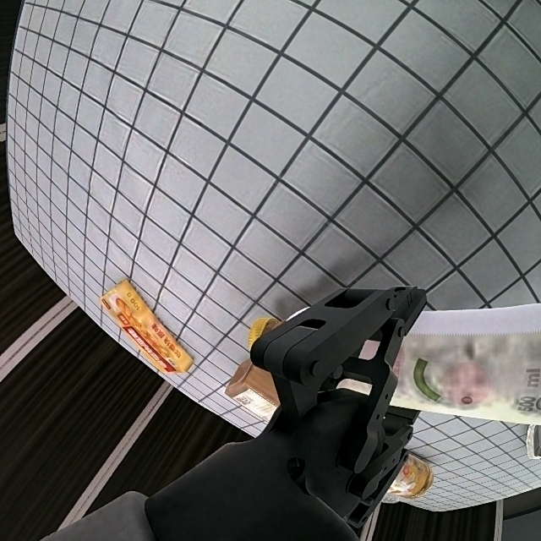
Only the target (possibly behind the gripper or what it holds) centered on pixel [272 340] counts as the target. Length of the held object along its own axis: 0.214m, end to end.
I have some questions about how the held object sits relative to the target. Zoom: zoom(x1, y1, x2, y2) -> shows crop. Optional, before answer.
zoom(220, 230, 430, 440)
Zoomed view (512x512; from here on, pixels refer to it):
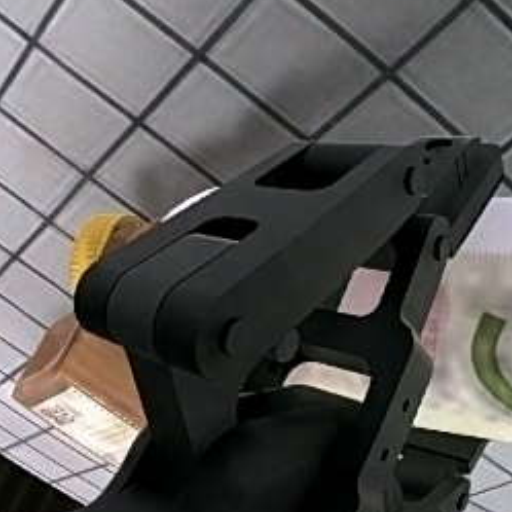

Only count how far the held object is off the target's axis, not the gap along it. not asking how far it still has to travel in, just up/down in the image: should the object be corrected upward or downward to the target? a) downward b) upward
b

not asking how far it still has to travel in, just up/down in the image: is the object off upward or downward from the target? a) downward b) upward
a

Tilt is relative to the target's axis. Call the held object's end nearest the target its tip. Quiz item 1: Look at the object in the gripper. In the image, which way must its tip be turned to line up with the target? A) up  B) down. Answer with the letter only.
B

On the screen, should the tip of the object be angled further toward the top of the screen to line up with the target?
No

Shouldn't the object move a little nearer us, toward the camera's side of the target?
No

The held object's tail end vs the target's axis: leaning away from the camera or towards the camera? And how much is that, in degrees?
17° towards

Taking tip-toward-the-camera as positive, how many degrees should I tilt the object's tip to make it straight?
17 degrees
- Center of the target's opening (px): (128, 268)
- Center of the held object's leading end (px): (131, 273)
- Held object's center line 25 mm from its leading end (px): (187, 282)
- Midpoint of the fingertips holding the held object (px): (478, 273)
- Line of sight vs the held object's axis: 47°
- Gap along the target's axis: 6.7 mm
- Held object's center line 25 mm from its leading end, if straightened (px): (199, 276)
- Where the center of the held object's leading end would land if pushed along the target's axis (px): (113, 272)
